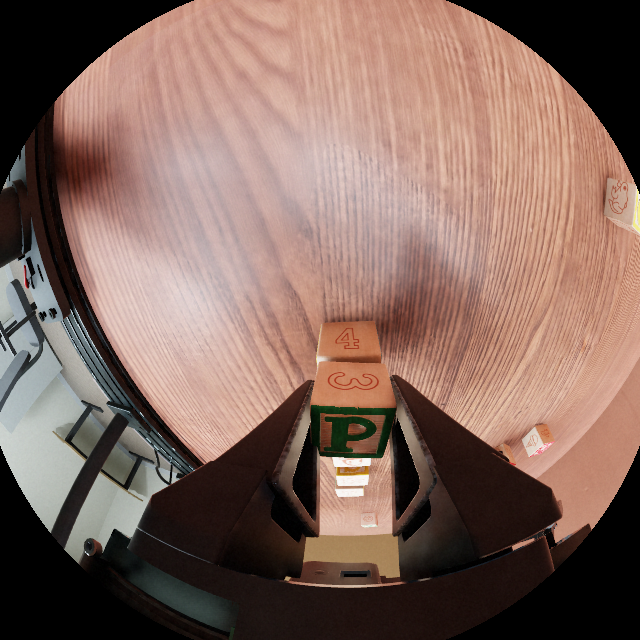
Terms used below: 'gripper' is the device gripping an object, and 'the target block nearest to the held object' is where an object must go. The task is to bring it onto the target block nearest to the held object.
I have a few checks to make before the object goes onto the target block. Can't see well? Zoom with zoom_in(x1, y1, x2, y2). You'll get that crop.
zoom_in(260, 320, 400, 460)
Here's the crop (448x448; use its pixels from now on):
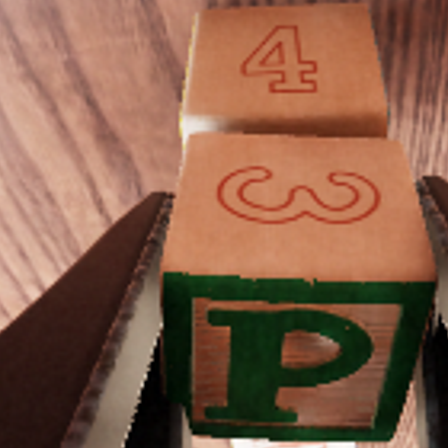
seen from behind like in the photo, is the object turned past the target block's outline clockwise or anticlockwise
clockwise
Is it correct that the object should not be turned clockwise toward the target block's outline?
Yes
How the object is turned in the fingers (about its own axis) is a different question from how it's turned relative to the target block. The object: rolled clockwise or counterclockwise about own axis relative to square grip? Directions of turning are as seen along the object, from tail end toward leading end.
Clockwise
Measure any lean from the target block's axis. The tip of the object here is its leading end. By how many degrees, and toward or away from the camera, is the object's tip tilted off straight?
11 degrees, away from the camera.
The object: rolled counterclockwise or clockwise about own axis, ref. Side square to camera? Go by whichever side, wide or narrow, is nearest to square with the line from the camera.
Clockwise
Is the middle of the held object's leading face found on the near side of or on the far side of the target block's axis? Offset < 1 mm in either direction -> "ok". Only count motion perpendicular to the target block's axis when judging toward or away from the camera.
ok
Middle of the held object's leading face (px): (288, 219)
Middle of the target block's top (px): (287, 192)
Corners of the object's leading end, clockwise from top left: (187, 126), (404, 135), (375, 295), (186, 288)
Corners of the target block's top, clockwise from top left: (177, 120), (392, 112), (379, 250), (198, 256)
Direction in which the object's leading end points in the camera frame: [0.10, -0.36, 0.93]
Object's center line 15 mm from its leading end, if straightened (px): (289, 302)
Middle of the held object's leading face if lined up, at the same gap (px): (287, 217)
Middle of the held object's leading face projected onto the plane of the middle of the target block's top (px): (288, 194)
